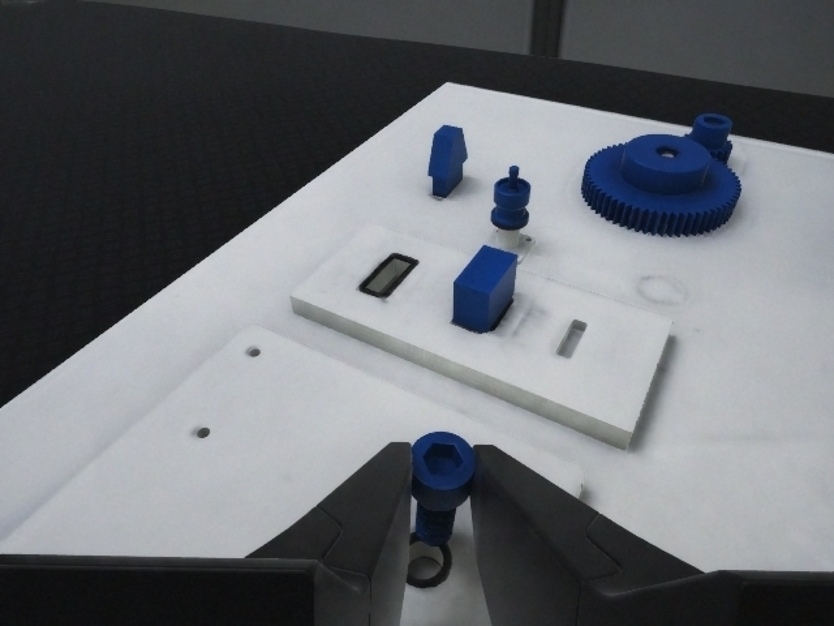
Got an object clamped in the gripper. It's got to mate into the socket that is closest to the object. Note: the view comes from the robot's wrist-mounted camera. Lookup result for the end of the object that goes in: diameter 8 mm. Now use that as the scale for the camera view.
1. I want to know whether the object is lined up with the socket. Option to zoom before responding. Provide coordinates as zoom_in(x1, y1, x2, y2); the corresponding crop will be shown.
zoom_in(340, 420, 540, 620)
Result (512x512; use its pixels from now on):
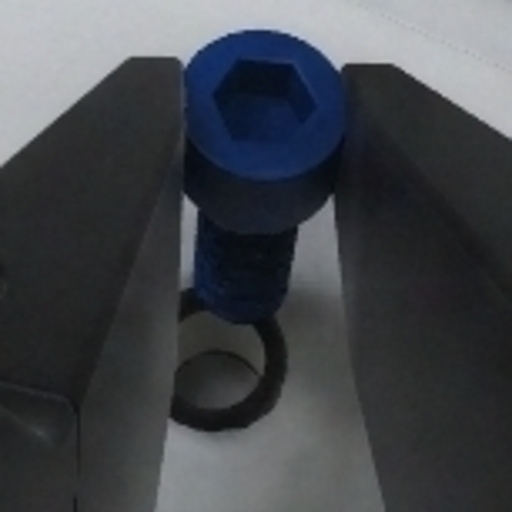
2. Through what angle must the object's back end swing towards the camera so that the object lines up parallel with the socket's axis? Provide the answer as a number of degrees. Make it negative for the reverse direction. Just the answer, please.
-0.5
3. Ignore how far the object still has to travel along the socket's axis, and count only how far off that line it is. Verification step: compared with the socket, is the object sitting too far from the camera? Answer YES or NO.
YES
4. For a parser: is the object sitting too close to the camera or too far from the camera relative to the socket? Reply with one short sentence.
It is too far from the camera.
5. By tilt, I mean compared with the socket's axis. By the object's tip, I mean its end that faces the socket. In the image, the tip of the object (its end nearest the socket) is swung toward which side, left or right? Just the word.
left
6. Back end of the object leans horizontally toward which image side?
Right
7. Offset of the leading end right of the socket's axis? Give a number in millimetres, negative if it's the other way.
2.5
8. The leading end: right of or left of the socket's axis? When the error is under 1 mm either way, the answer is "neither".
Right
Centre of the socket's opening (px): (213, 356)
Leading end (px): (240, 281)
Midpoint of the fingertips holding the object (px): (238, 129)
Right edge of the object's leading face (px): (287, 280)
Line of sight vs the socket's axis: 23.6°
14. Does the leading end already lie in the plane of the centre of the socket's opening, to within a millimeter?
No
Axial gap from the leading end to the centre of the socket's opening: 5.4 mm
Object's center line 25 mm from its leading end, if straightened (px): (236, 119)
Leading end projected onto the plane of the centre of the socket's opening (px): (240, 310)
